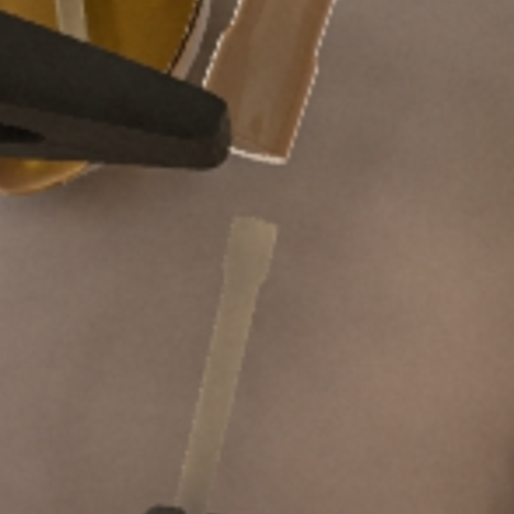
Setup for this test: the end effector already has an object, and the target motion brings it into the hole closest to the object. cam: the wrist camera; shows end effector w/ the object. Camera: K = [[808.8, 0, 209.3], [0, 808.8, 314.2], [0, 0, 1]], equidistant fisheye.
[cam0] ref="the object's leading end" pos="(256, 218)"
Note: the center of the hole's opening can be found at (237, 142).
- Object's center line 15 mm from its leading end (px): (221, 376)
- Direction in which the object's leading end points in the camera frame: [0.21, -0.97, -0.13]
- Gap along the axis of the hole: 5.7 mm
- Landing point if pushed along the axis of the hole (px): (274, 159)
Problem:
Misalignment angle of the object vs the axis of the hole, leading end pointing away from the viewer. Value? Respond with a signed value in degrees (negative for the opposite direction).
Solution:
-5
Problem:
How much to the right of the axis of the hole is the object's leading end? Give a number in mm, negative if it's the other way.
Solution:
3.5
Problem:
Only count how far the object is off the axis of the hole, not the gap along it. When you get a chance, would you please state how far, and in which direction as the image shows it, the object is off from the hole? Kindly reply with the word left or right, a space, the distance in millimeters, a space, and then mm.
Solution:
right 3.5 mm
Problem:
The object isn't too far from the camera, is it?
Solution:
Yes, it is.
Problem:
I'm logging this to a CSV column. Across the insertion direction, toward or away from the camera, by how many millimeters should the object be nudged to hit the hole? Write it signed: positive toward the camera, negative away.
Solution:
3.2
